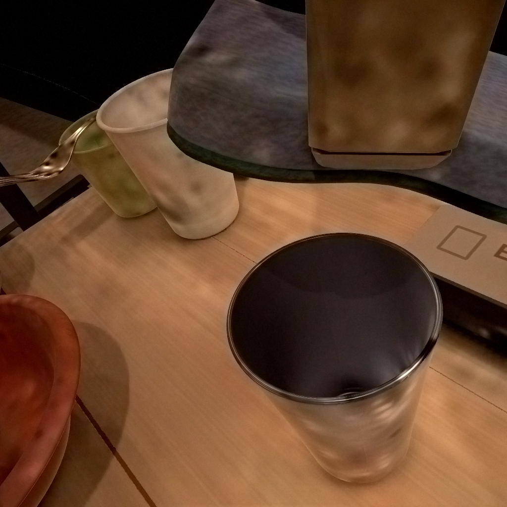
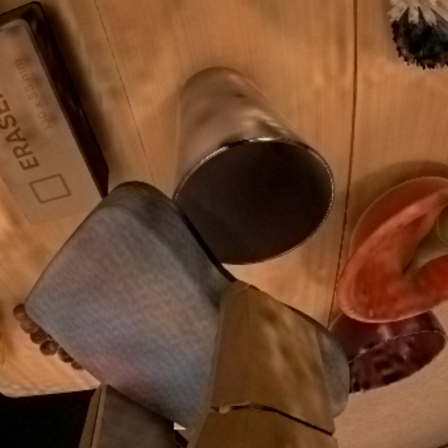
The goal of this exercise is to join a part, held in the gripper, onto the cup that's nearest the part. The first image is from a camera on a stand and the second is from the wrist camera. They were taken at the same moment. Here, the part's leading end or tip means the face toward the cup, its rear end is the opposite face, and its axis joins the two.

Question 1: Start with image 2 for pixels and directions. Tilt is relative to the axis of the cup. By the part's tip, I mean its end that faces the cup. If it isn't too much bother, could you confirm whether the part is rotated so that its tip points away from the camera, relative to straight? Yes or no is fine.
Yes

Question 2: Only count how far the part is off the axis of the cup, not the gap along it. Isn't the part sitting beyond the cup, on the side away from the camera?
Yes

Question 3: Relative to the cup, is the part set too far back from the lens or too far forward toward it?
Too far back from the lens, 4 mm.

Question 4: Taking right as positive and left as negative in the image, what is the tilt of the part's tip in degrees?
15°

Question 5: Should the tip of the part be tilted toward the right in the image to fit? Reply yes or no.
no
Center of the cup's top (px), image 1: [327, 304]
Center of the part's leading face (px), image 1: [361, 130]
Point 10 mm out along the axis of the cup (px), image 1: [323, 285]
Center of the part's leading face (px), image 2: [197, 327]
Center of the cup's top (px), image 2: [256, 209]
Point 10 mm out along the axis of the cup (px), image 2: [261, 225]
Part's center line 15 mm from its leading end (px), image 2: [188, 355]
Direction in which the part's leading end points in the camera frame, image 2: [0.24, -0.53, 0.81]
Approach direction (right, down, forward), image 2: [-0.08, -0.73, 0.67]
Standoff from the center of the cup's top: 49 mm
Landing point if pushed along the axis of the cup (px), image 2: [183, 233]
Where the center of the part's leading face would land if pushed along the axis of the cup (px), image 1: [374, 242]

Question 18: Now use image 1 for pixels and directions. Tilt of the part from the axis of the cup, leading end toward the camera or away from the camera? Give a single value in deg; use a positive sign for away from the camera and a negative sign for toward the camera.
2

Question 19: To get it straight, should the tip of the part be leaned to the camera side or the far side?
Lean it 2° to the camera side.
